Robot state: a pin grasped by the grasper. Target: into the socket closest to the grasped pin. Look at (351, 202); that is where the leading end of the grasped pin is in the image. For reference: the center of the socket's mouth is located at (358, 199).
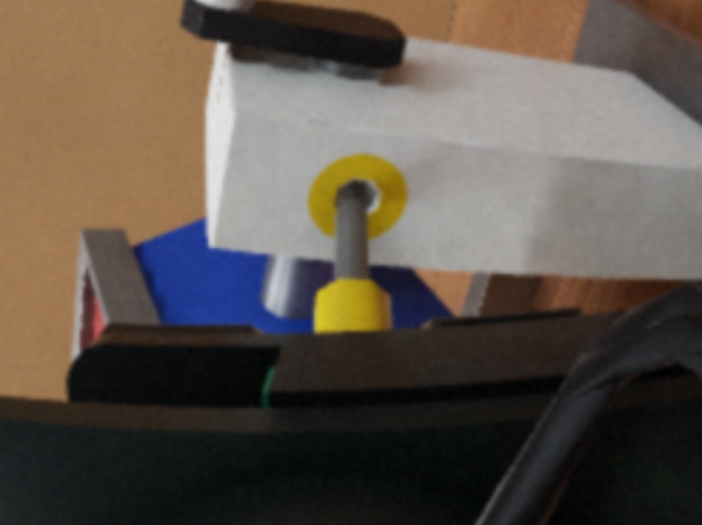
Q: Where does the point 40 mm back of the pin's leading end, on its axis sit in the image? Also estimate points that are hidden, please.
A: (352, 316)
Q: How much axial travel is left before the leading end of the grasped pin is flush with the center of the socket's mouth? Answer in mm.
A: 1 mm
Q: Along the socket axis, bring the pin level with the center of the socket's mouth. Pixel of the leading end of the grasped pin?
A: (350, 200)
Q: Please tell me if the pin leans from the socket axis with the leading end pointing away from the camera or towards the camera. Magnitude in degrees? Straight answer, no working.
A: Towards, 6.5°
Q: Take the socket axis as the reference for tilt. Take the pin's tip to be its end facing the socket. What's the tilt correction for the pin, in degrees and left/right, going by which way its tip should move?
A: 11.6° left
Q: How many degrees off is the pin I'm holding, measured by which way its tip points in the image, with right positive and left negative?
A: 11.6°
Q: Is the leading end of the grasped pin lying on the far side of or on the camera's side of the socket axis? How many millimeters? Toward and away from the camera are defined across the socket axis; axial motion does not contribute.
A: Camera's side, 1 mm
